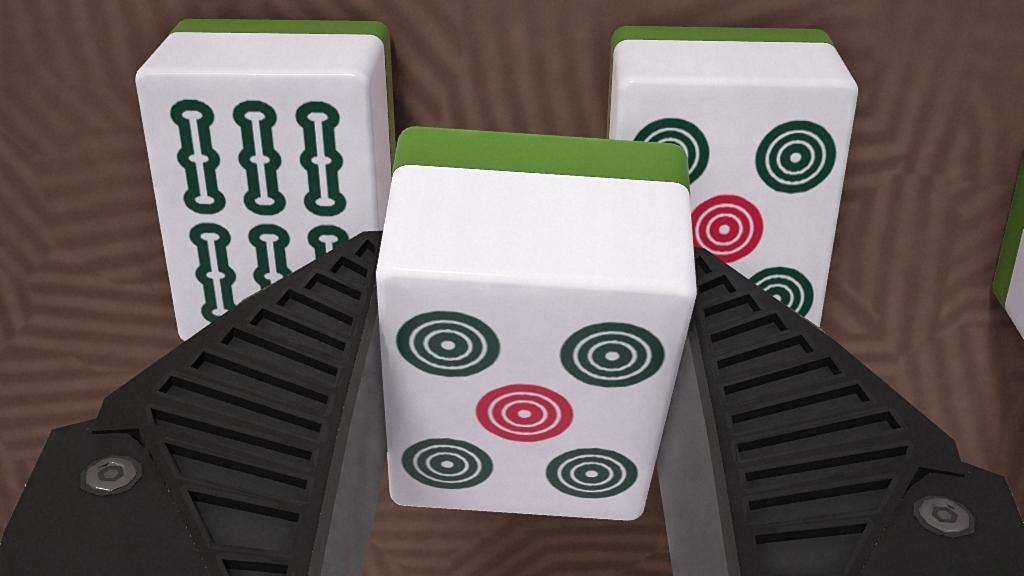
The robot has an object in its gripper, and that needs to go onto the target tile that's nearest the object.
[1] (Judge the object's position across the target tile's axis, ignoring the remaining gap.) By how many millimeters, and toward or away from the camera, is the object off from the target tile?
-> 10.3 mm toward the camera.
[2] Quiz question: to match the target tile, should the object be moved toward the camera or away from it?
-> Away from it
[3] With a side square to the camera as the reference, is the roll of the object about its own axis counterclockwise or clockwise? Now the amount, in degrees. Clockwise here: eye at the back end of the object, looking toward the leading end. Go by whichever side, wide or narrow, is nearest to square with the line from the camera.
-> Clockwise, 1.3°
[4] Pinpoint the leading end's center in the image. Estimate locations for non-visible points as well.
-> (532, 266)
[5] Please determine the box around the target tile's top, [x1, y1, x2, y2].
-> [603, 76, 863, 362]
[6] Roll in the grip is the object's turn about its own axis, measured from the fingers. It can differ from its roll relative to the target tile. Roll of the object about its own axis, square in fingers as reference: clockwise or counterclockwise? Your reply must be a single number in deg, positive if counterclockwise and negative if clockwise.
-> -0.6
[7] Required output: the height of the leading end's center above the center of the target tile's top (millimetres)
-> 23.5 mm
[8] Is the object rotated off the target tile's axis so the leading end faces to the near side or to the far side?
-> Near side
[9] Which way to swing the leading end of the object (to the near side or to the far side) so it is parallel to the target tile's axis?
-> Far side
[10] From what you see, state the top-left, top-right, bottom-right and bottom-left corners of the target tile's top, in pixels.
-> (618, 76), (863, 81), (816, 362), (603, 357)
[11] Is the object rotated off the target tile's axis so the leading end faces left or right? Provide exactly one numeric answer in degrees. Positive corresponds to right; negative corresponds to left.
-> 3.4
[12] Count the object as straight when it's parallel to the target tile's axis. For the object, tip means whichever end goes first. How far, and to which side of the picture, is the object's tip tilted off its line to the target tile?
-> 3.4° to the right
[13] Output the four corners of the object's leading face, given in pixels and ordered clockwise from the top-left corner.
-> (398, 119), (689, 138), (639, 383), (407, 368)
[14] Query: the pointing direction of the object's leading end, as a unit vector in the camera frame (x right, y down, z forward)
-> [0.05, -0.74, 0.67]
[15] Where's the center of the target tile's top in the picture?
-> (724, 229)
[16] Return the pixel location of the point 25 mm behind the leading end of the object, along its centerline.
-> (525, 413)
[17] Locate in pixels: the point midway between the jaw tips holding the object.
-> (528, 324)
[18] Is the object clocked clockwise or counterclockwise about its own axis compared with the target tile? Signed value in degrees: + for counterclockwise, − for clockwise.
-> -3.0
